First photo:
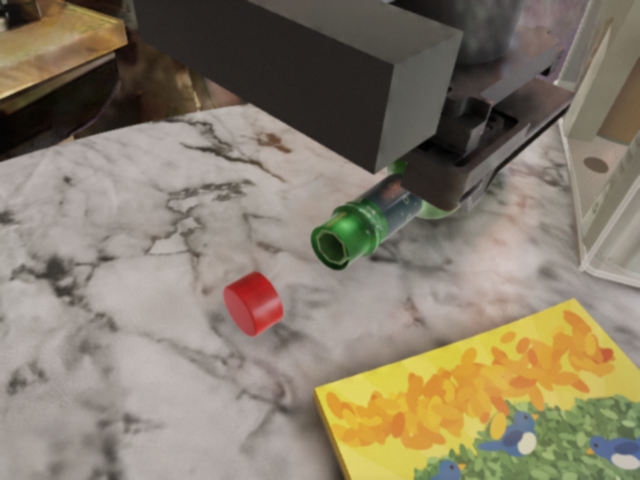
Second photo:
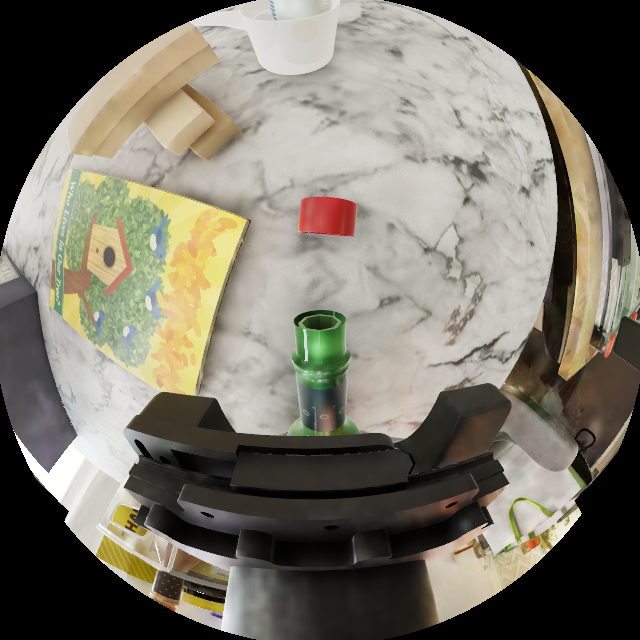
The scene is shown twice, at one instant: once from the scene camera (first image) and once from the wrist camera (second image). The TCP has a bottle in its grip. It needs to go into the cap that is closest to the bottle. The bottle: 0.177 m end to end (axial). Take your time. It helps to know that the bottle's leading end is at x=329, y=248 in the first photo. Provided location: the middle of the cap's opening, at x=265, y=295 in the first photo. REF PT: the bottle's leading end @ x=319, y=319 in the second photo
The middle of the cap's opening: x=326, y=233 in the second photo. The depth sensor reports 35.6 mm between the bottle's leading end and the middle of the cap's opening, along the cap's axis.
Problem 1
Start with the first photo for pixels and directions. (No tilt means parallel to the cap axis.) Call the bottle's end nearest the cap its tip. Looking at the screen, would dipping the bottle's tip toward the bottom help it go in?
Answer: No

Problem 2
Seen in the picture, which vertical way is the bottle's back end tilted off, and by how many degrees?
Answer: Up, 4°

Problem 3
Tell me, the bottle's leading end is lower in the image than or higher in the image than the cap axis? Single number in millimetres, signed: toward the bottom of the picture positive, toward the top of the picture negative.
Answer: -3.3

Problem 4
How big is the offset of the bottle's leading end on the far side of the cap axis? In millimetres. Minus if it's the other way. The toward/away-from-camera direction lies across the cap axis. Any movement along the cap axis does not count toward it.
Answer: -5.0

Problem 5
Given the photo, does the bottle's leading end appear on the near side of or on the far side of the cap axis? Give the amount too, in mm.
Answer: 5.0 mm to the near side

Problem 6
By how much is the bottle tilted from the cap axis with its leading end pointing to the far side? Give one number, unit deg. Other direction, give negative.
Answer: -5
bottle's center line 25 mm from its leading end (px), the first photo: x=362, y=224
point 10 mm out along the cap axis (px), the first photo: x=284, y=284
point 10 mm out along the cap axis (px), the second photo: x=324, y=257
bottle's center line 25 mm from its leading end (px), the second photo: x=321, y=367
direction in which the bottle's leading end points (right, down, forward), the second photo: [-0.03, -0.92, -0.39]
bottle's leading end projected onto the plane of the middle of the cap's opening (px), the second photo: x=326, y=233
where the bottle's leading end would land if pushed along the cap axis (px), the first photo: x=265, y=286

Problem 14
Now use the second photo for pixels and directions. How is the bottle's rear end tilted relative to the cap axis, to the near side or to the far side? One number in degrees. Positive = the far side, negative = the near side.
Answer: 2
